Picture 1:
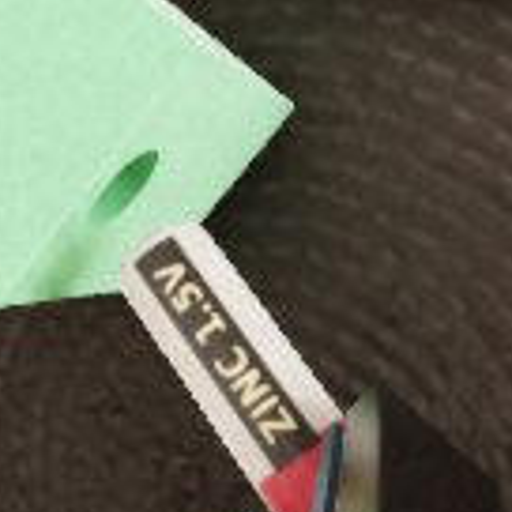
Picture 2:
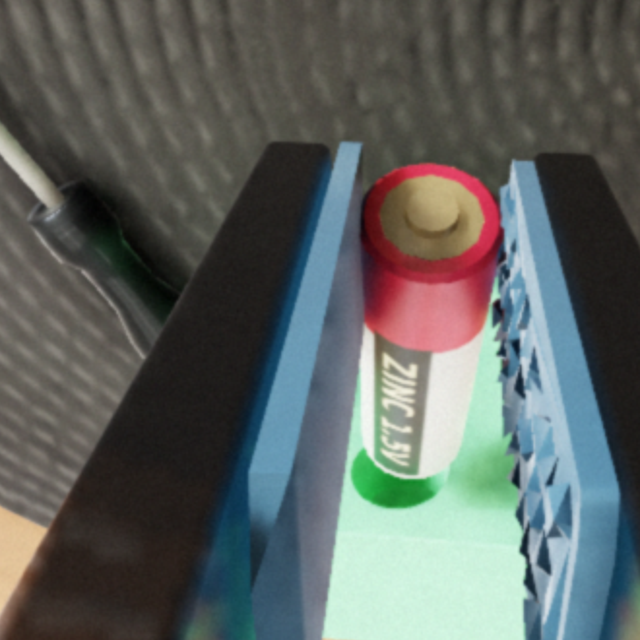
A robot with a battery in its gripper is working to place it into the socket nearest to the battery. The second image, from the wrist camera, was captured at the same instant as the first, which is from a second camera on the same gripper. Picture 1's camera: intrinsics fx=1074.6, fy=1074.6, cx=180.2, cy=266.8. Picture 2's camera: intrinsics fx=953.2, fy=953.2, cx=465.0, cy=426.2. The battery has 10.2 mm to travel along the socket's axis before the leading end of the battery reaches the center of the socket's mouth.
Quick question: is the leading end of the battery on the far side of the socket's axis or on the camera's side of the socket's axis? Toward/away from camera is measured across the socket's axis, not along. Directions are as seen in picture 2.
Camera's side
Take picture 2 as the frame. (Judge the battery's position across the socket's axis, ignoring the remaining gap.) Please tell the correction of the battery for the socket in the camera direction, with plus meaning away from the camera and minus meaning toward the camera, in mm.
+3 mm
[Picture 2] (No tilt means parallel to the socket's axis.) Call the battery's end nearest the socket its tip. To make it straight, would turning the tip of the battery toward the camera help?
Yes
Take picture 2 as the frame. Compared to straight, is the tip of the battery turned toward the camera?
No
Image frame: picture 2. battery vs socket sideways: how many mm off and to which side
2 mm, right
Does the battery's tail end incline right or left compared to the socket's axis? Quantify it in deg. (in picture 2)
4° right
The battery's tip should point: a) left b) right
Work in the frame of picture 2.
b
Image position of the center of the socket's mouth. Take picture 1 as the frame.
x=122, y=190
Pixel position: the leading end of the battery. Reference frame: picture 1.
x=158, y=252
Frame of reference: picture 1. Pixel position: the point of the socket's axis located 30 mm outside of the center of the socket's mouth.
x=281, y=331
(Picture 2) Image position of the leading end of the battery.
x=412, y=435
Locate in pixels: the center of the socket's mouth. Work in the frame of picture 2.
x=399, y=470
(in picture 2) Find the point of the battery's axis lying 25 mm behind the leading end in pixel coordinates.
x=420, y=347
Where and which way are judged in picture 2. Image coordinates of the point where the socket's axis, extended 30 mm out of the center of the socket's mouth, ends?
x=383, y=317
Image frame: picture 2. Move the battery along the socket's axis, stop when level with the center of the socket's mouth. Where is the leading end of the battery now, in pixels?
x=416, y=481
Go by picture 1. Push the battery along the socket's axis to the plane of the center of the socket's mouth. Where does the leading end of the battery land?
x=105, y=205
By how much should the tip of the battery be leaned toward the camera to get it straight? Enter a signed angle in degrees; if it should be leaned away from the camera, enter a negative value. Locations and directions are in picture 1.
15°
